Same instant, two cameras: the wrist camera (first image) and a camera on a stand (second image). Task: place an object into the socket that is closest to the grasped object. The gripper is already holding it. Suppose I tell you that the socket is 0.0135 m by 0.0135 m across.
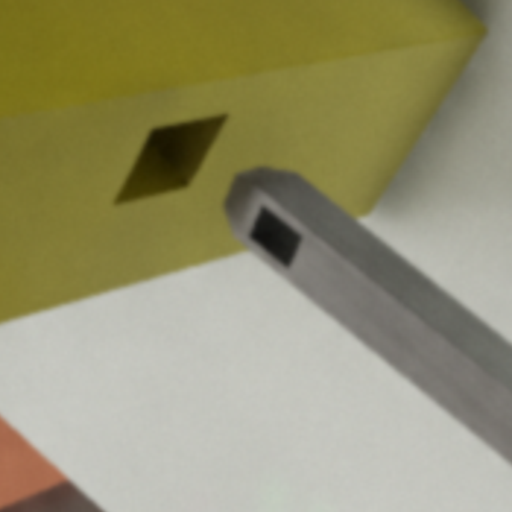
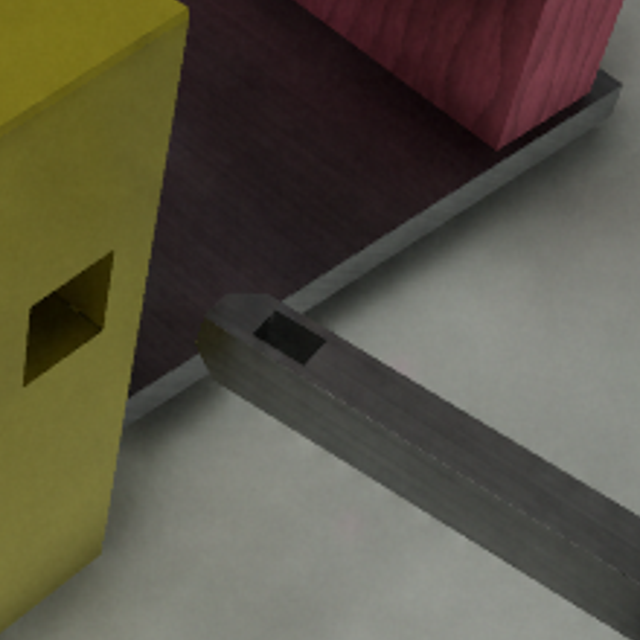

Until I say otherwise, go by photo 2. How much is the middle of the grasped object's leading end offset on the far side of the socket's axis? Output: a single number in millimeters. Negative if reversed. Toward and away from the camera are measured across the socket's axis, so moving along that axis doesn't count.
2.4
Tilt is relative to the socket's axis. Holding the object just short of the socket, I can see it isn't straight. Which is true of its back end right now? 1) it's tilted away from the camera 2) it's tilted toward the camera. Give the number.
1
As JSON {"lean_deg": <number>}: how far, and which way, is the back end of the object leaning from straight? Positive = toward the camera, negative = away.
{"lean_deg": -8}
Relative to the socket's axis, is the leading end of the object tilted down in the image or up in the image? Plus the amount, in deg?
down, 5°
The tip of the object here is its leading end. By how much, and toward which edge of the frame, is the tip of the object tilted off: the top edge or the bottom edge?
5° toward the bottom edge
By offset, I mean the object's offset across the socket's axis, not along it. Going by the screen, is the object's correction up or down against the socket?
The correction is down on the screen.
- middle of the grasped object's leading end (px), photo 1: (241, 185)
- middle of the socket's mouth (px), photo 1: (171, 159)
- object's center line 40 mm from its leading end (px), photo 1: (486, 383)
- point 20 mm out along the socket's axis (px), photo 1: (268, 269)
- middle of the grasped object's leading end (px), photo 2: (210, 319)
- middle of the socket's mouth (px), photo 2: (68, 319)
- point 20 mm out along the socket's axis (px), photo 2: (198, 419)
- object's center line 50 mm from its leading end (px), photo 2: (612, 564)
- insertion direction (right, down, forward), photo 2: [-0.68, -0.61, 0.41]
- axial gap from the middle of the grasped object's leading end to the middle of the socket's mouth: 12.9 mm
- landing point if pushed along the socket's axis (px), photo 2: (126, 257)
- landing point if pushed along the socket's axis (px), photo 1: (176, 112)
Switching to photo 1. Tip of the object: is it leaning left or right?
Left.
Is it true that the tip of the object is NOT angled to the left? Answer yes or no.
no
